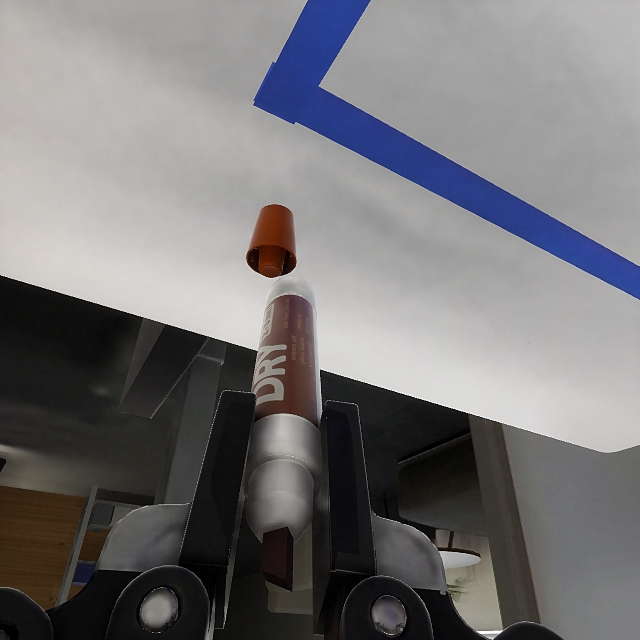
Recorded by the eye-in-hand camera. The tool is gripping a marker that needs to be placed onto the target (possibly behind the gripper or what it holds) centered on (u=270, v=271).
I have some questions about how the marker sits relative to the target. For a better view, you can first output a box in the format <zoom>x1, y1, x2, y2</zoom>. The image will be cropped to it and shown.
<zoom>210, 240, 360, 390</zoom>
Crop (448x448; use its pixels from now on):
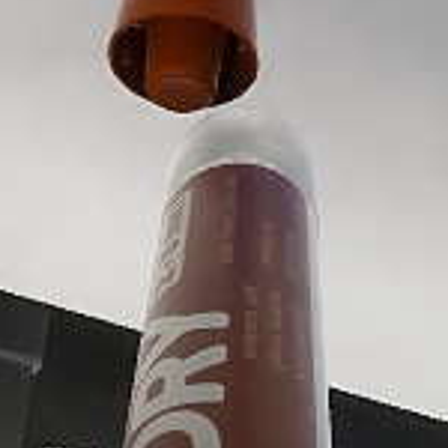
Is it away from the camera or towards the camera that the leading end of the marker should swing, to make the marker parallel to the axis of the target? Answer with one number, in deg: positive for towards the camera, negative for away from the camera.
31
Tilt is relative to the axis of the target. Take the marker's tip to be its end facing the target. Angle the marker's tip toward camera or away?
toward
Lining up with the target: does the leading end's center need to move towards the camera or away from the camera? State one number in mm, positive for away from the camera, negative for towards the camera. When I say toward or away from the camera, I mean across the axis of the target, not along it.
-1.4
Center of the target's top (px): (179, 94)
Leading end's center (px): (242, 175)
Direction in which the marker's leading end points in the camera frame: [-0.03, -0.43, 0.90]
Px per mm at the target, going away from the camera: 5.1
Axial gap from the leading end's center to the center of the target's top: 10.4 mm
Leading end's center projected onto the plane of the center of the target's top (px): (247, 108)
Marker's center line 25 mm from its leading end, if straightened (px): (229, 354)
